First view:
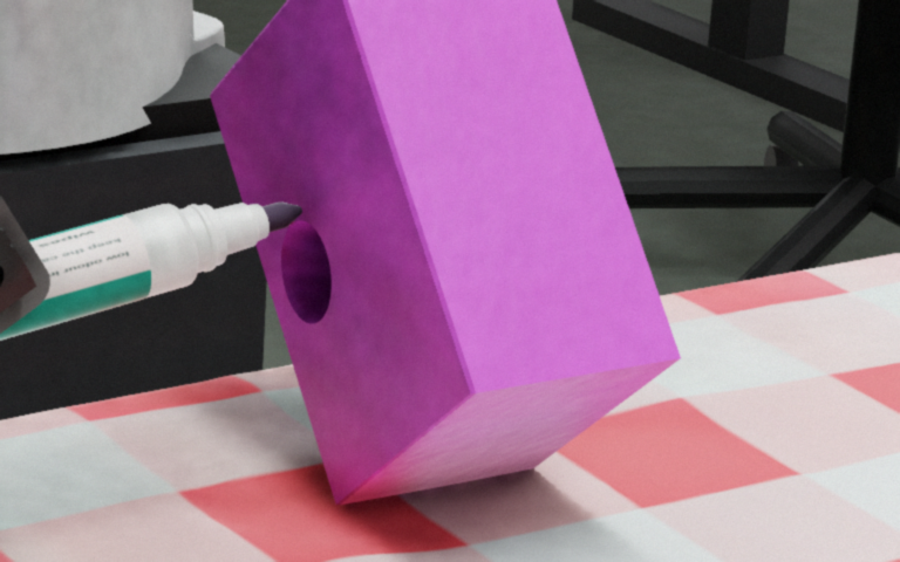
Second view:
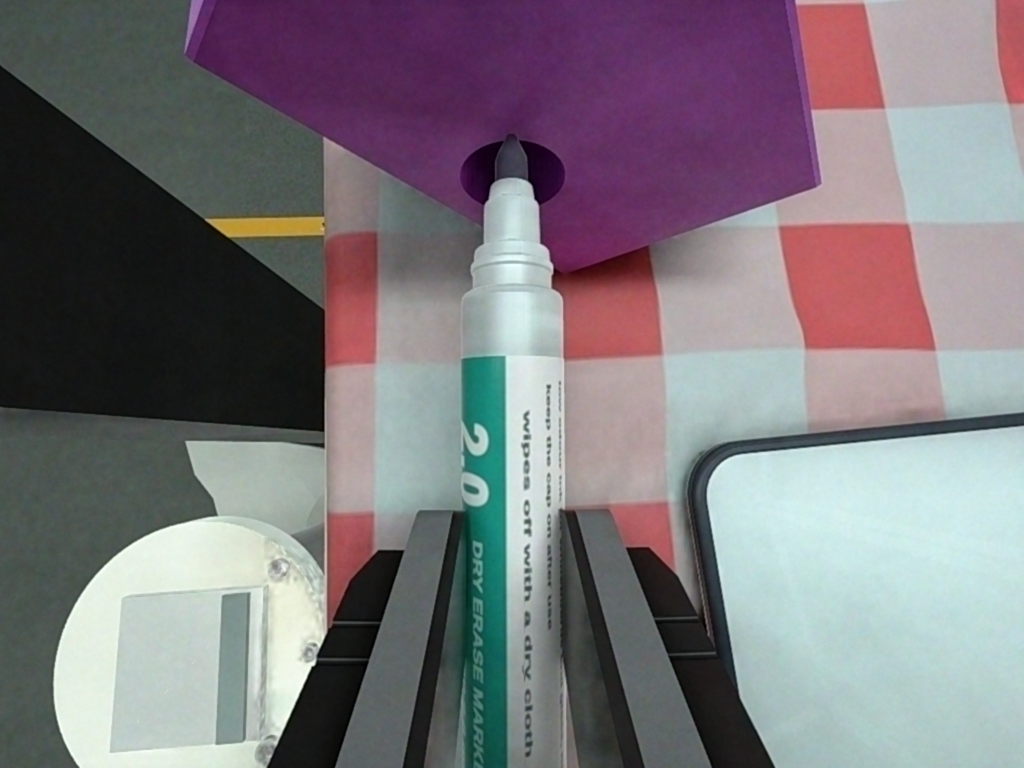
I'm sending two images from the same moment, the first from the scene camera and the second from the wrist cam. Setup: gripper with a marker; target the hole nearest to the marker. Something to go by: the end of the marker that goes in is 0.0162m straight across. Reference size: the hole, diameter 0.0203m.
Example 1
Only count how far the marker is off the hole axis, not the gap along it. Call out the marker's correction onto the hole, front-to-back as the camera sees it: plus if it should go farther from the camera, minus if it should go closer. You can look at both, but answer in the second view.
+12.9 mm
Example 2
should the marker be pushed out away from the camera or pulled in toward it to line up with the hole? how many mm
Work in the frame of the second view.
pushed out away from the camera, 12.9 mm
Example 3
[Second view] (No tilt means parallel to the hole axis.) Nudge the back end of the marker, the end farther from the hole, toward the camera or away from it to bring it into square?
Toward the camera
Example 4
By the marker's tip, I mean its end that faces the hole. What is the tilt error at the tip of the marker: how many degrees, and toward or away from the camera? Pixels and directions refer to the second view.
8° toward the camera
